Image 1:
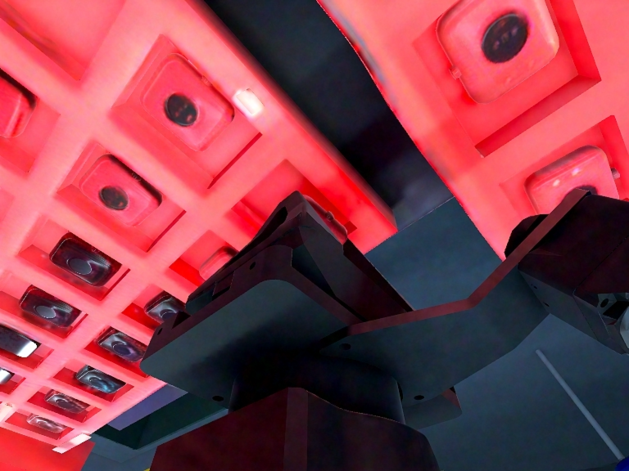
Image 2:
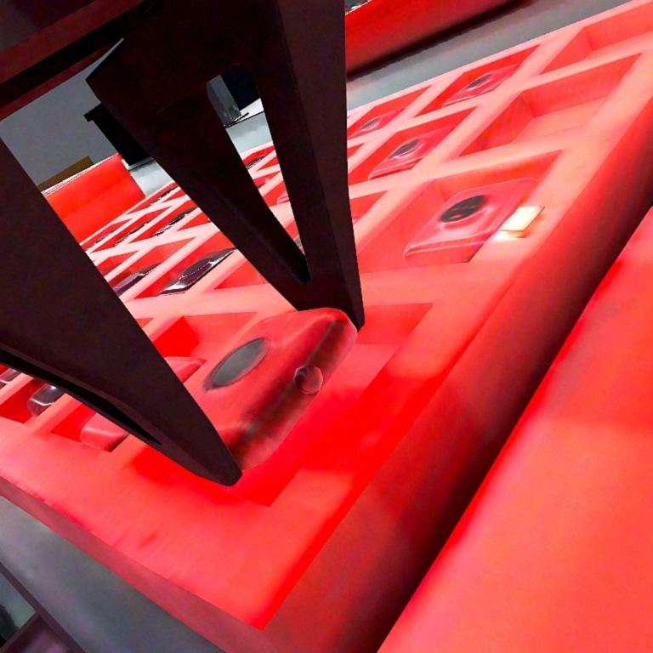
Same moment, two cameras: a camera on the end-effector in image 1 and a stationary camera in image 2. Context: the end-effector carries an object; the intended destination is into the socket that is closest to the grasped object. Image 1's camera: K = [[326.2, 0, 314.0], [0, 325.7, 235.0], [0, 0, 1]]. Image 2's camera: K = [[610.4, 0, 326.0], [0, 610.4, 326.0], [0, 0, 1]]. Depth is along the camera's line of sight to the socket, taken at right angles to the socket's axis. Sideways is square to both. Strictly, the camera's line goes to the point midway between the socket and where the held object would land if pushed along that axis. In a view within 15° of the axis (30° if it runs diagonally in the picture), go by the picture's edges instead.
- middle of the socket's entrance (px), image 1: (294,218)
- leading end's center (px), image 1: (307,227)
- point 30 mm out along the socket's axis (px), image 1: (290,248)
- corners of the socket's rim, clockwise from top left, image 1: (230,208), (285,157), (358,228), (302,267)
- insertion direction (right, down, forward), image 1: [0.03, -0.58, 0.81]
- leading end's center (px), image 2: (270,396)
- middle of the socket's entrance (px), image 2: (290,385)
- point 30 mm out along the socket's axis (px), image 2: (222,280)
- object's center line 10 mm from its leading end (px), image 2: (243,363)
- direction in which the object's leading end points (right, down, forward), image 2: [0.54, 0.74, 0.39]
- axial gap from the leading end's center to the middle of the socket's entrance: 4.0 mm
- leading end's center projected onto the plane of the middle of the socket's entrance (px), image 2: (279,409)
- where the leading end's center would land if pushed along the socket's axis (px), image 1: (307,223)
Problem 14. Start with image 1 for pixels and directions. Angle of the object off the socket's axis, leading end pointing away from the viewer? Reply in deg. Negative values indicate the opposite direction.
-5
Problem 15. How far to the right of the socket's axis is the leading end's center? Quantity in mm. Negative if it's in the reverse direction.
8.1
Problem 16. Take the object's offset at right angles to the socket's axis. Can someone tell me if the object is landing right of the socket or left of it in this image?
It's landing right of it.
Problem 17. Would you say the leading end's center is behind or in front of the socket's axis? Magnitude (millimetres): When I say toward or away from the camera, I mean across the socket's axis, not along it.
behind, 2.4 mm
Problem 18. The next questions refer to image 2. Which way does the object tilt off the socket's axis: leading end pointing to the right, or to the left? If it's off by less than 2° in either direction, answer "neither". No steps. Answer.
right
